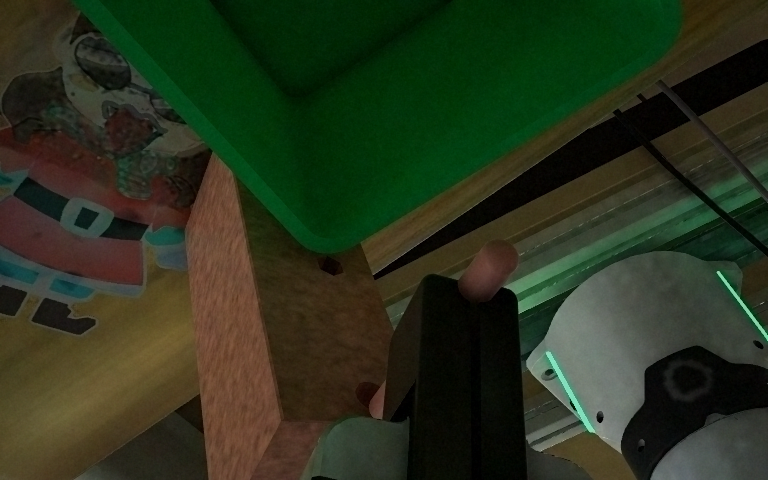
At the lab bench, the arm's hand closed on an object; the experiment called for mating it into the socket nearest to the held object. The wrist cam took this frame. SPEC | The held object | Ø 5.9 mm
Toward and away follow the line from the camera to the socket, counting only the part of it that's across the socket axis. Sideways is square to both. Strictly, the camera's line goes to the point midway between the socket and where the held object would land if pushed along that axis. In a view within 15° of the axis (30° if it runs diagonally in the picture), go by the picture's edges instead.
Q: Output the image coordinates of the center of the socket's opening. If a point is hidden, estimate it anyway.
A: (372, 396)
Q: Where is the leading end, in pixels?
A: (379, 410)
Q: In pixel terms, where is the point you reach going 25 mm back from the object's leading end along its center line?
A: (416, 364)
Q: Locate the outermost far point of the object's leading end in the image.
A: (386, 400)
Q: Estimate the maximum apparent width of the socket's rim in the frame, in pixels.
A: 37
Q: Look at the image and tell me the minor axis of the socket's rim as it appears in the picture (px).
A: 24
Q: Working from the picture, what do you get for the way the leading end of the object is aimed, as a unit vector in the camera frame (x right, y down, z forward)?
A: [-0.28, 0.54, 0.79]
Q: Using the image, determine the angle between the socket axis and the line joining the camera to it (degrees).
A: 49
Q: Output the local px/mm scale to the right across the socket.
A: 4.5
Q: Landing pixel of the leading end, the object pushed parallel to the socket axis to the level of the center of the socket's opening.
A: (376, 415)
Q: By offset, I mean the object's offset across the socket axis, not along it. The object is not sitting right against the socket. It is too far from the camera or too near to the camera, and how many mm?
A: Too near to the camera, by 4 mm.
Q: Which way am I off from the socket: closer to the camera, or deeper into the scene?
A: Closer to the camera.
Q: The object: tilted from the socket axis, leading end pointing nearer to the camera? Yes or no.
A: no
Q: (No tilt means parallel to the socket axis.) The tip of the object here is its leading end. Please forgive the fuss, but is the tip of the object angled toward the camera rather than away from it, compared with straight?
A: No
